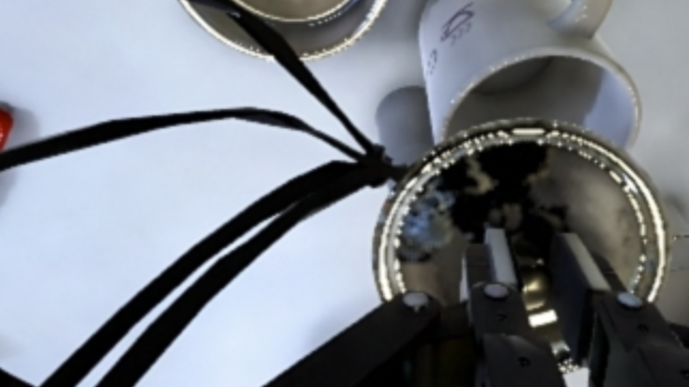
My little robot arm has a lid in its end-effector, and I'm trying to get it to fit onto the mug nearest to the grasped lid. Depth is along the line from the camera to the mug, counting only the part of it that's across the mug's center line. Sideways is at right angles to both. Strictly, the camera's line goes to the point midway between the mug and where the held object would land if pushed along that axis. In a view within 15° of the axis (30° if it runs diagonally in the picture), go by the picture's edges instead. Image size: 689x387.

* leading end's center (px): (518, 257)
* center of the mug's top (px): (538, 140)
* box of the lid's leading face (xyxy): [391, 136, 647, 360]
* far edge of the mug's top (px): (559, 207)
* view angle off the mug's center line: 41°
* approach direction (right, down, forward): [-0.08, -0.62, 0.78]
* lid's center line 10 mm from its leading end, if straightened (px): (524, 281)
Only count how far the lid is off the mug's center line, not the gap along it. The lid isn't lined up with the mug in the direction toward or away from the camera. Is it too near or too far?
Too far
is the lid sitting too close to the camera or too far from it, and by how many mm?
too far from the camera, 3.6 mm
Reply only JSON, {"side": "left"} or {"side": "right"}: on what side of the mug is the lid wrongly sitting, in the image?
{"side": "left"}
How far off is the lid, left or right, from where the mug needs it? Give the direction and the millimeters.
20.7 mm left
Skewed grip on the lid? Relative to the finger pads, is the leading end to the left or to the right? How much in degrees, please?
1° left
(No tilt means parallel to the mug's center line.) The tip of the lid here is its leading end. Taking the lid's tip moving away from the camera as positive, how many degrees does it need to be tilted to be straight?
-21°
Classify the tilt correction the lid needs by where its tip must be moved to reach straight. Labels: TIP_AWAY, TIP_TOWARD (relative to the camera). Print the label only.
TIP_TOWARD
